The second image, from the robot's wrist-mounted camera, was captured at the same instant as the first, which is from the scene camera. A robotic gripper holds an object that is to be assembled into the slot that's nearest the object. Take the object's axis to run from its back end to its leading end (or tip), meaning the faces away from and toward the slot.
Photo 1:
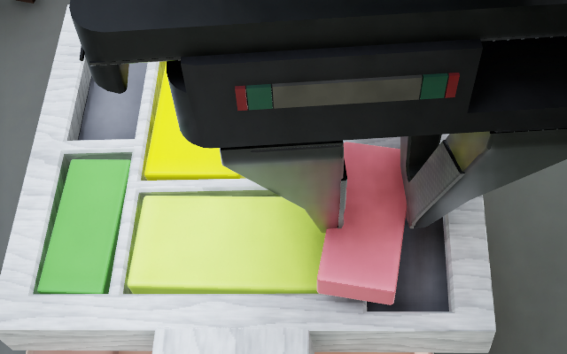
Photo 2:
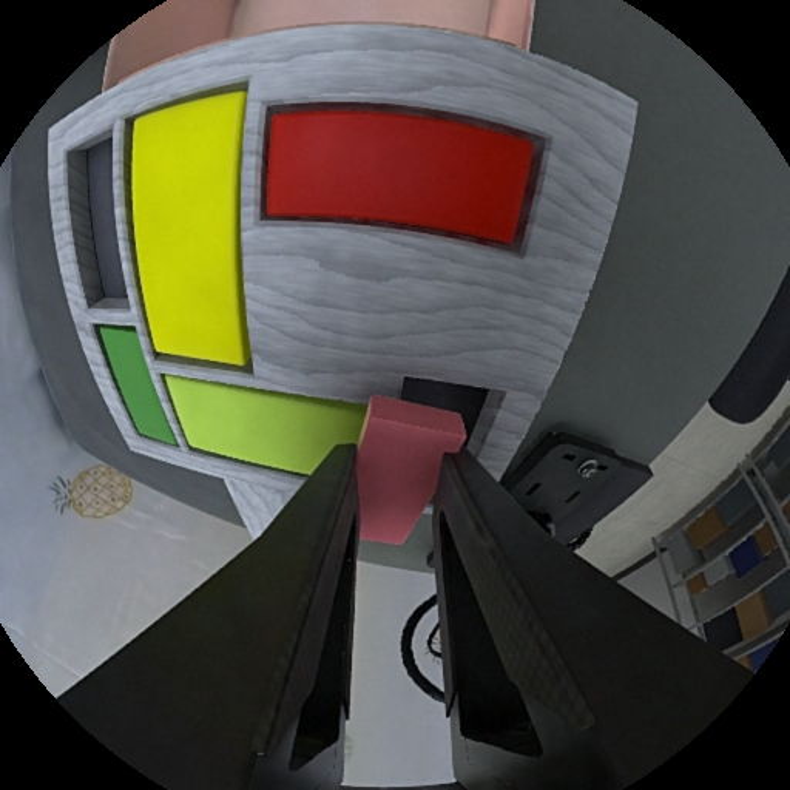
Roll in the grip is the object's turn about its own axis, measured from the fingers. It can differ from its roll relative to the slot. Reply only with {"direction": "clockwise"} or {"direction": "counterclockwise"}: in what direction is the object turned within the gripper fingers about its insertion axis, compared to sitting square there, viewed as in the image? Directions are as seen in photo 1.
{"direction": "clockwise"}
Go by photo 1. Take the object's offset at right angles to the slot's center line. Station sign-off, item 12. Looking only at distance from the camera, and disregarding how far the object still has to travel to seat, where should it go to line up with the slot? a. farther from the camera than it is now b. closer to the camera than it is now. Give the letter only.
a
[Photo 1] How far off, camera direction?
1.7 mm too close to the camera.
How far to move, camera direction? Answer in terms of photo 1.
1.7 mm away from the camera.
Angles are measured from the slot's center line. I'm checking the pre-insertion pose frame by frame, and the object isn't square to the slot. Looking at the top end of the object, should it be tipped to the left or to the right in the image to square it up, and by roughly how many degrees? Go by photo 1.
To the left, about 4°
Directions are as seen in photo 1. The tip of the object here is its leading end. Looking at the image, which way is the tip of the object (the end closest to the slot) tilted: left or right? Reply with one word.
left
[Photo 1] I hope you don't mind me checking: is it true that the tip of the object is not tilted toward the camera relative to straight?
No
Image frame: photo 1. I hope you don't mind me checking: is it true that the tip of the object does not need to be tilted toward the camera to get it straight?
Yes
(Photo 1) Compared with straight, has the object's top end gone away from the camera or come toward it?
Away
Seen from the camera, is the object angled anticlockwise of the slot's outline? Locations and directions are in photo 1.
No
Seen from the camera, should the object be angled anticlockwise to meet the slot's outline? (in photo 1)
Yes
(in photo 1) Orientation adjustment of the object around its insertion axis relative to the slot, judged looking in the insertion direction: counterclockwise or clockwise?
counterclockwise
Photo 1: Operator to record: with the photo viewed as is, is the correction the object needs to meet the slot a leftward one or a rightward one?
Rightward
